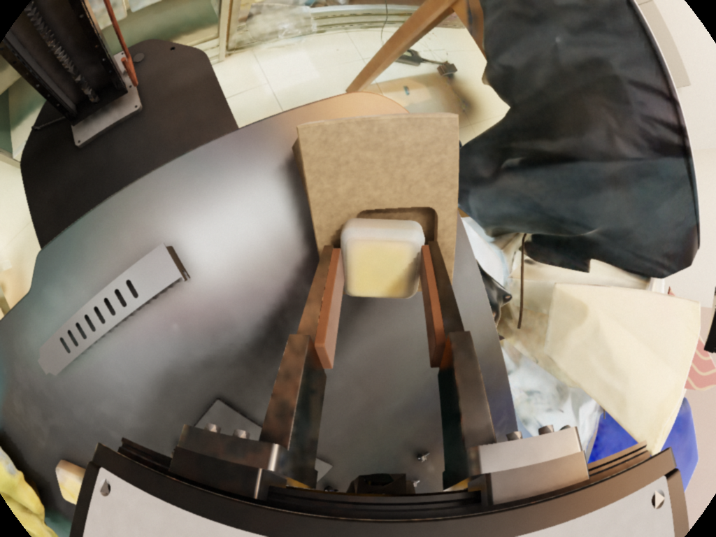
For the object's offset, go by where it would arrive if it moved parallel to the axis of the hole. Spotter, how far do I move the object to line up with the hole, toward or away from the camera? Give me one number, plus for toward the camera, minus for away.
+3.0 mm
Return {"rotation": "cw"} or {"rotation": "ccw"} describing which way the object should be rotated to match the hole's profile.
{"rotation": "ccw"}
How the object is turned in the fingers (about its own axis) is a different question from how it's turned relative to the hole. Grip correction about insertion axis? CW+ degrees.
-6°
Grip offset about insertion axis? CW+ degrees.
+6°
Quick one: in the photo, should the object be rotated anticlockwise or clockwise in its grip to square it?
It should be rotated anticlockwise in its grip.
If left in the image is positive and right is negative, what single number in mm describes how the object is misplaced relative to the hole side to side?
+7.3 mm
